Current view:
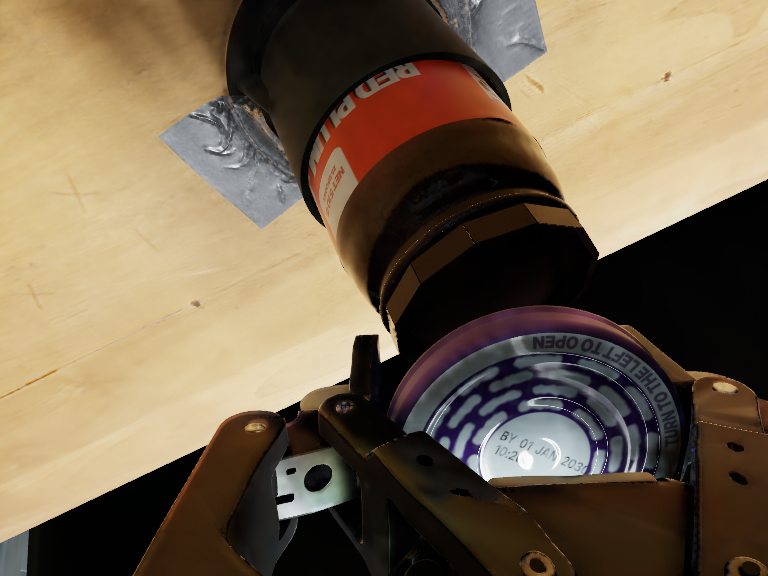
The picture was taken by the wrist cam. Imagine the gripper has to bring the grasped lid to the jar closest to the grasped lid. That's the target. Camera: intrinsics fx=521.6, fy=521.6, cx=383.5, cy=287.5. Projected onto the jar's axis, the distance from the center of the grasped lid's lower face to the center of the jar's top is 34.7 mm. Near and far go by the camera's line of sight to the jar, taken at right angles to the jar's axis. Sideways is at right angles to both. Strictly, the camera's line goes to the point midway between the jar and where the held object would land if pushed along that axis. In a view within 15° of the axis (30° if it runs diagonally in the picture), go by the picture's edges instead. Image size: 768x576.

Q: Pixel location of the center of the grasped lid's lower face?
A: x=526, y=437

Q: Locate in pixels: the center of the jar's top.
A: x=498, y=306

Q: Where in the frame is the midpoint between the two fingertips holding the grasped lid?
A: x=484, y=348

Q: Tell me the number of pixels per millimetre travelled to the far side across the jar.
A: 1.8

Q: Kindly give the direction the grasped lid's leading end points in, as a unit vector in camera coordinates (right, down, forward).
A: [-0.03, -0.33, 0.94]

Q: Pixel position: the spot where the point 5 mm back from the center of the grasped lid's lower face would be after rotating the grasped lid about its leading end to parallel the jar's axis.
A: x=537, y=457

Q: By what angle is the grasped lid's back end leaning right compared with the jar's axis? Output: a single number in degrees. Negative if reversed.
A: -1

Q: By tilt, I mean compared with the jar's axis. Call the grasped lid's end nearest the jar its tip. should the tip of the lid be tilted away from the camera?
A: no

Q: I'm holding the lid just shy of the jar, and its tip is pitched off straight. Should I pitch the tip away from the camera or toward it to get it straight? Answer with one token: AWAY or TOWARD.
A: TOWARD
